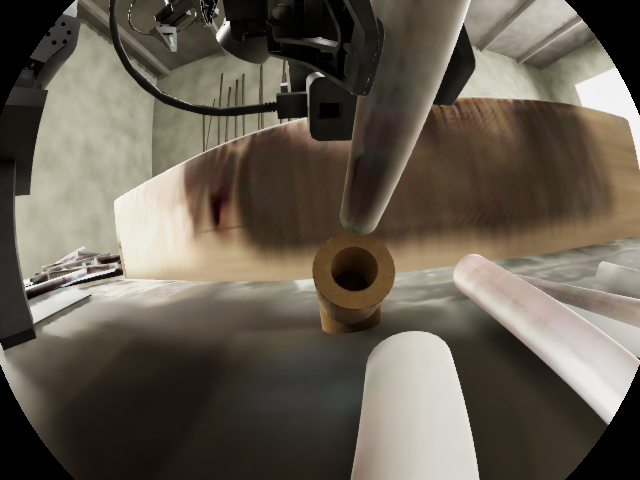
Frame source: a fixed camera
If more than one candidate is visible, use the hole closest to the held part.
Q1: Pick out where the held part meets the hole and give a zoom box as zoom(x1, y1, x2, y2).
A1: zoom(230, 90, 480, 340)
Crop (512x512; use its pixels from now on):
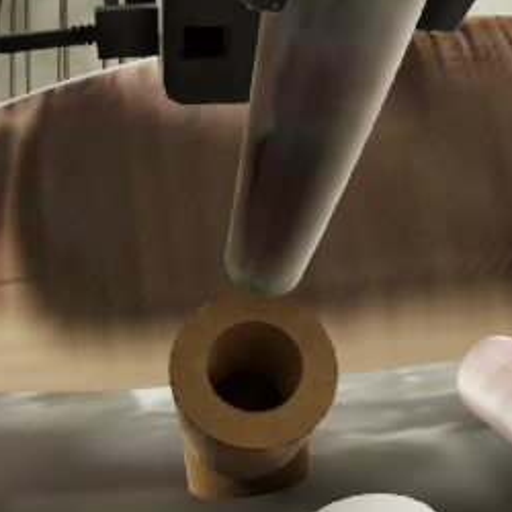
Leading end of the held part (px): [262, 267]
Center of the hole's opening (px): [255, 365]
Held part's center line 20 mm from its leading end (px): [289, 180]
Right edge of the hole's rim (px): [303, 373]
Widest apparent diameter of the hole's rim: 98 px
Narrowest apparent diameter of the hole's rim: 90 px
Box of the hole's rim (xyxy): [206, 321, 303, 411]
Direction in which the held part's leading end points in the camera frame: [-0.07, 0.53, 0.84]
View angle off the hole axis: 22 degrees
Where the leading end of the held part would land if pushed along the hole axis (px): [257, 296]
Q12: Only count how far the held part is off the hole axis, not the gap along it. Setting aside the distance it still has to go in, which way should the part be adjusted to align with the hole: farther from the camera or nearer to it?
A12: Nearer
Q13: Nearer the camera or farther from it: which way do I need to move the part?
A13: Nearer the camera.
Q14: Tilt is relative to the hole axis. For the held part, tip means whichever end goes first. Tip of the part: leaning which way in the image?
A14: Left
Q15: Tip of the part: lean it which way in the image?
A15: Right
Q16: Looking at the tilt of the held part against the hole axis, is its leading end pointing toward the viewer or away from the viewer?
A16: Toward
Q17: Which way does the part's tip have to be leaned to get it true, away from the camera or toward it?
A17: Away
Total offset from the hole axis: 13.8 mm
